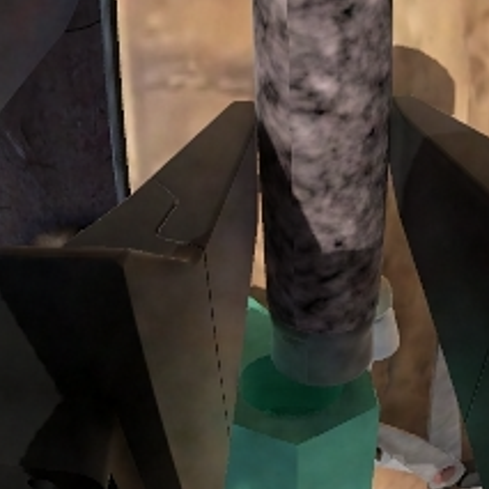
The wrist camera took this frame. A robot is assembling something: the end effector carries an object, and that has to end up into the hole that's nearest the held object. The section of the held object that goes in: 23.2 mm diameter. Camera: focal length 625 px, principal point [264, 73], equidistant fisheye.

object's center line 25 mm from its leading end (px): [322, 261]
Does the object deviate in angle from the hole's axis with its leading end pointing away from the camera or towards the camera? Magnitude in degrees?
6.1° away
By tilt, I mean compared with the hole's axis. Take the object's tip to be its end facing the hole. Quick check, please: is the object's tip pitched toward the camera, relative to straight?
No
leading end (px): [321, 353]
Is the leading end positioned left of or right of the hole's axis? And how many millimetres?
6.8 mm right
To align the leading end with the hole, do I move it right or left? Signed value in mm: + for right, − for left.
-6.8
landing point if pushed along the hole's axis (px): [321, 381]
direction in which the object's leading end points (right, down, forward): [0.04, 0.95, 0.30]
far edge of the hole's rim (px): [291, 351]
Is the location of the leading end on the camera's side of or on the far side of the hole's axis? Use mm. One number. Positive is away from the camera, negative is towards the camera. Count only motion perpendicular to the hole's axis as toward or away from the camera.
-0.1
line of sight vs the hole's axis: 50.2°
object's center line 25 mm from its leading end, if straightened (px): [322, 254]
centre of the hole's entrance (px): [290, 381]
